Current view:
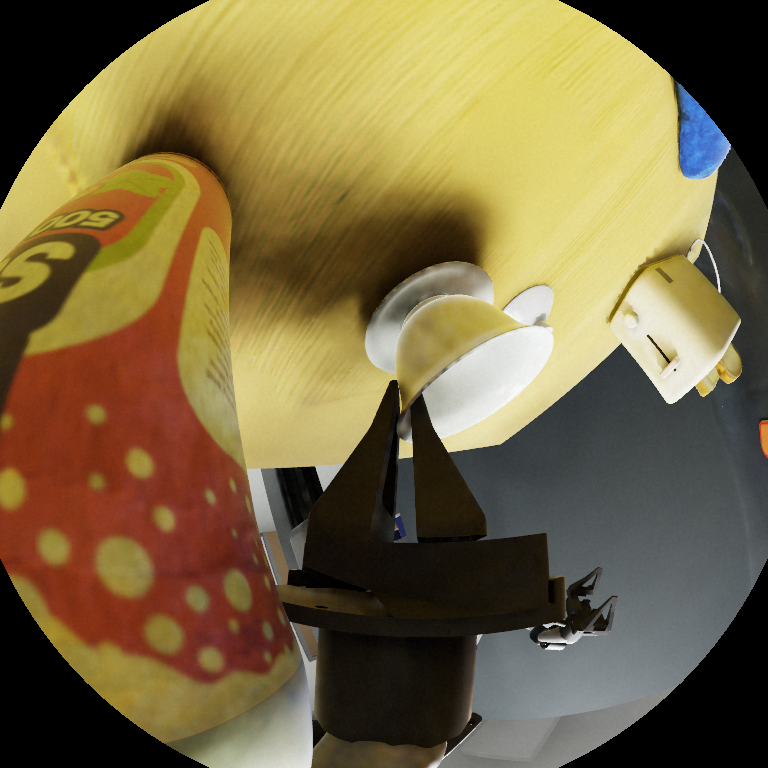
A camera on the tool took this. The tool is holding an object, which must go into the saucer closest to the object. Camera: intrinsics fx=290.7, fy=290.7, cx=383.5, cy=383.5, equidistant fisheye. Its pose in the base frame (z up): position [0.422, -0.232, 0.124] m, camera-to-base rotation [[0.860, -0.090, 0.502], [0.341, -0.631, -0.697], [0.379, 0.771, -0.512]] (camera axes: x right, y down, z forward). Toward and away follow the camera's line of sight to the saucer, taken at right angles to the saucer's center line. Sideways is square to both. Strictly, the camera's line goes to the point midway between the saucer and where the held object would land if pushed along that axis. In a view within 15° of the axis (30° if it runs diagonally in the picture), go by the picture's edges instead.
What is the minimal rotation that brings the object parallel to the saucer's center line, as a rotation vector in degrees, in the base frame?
[-1, 0, 0]
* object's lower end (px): (431, 320)
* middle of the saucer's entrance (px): (435, 325)
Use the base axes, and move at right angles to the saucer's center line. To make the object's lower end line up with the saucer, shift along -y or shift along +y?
-y
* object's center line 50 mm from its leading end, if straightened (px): (479, 390)
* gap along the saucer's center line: 8 mm
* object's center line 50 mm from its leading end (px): (479, 390)
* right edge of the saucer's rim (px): (489, 286)
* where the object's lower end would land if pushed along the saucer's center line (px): (424, 311)
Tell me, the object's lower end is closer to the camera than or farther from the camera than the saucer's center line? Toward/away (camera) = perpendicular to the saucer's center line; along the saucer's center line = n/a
closer
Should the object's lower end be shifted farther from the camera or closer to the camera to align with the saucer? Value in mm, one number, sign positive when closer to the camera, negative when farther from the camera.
-17
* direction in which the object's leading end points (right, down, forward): [-0.38, -0.78, 0.50]
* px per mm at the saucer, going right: 1.6
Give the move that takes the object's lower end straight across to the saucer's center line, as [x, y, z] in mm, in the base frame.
[14.2, -10.2, 0.0]
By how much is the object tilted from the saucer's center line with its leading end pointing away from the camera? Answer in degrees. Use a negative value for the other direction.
-1
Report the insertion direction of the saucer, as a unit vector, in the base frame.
[0.00, 0.00, -1.00]
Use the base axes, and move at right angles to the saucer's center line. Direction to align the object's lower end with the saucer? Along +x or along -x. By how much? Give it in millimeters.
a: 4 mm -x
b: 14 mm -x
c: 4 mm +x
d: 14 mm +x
d
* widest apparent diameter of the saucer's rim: 134 px
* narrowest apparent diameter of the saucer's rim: 82 px
